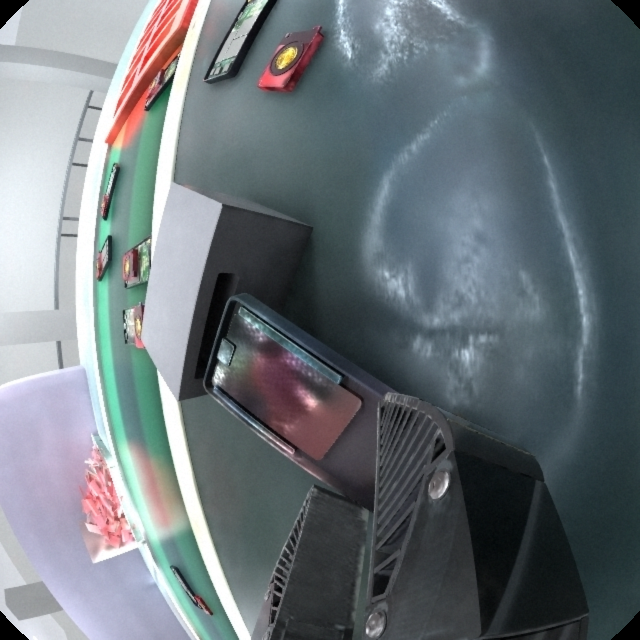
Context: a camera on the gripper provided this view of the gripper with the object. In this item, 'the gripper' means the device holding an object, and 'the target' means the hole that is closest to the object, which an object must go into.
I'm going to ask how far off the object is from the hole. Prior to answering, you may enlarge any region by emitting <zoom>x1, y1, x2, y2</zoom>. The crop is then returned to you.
<zoom>130, 210, 450, 530</zoom>
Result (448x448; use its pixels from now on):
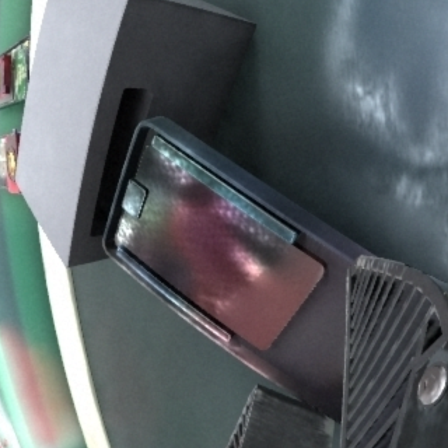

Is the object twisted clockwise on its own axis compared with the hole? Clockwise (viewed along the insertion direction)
no

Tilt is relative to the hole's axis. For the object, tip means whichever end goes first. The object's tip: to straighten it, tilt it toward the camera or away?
Away, by 15.5°.

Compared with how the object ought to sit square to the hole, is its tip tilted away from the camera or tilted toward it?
Toward it

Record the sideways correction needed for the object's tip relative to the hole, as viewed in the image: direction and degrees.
Right, 7.6°

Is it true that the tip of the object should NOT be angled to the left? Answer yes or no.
yes

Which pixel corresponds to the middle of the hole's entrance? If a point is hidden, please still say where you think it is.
[118, 168]

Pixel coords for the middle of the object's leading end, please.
[125, 184]

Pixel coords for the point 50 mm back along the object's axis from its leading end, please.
[261, 288]

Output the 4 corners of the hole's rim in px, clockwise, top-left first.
[124, 87], [154, 89], [116, 232], [89, 237]

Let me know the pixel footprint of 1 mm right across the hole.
3.2

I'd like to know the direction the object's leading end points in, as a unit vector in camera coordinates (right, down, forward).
[-0.81, -0.53, 0.24]

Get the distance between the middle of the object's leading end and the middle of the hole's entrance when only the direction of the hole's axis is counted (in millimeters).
6.8 mm

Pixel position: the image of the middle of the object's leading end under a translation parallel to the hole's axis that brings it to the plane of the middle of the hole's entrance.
[114, 172]

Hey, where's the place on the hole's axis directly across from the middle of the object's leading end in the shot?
[129, 180]

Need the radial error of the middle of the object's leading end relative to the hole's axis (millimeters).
1.9 mm
